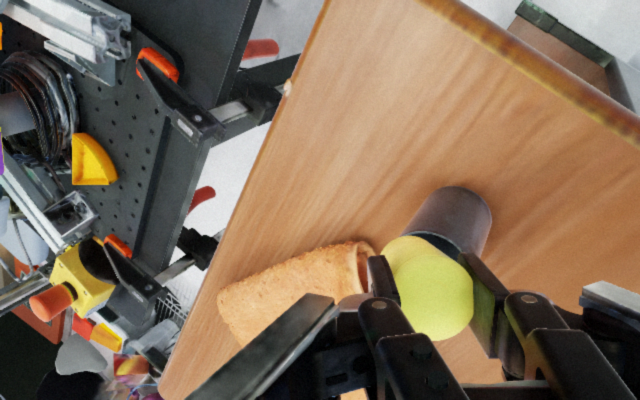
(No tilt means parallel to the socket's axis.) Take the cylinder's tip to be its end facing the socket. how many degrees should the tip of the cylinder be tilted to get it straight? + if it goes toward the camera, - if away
+32°
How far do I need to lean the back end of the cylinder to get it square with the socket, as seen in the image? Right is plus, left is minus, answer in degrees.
-13°
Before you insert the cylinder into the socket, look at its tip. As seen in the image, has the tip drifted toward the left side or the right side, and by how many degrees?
The left side, 13 degrees
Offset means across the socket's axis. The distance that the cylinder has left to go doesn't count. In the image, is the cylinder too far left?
Yes
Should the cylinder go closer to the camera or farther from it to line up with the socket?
Farther
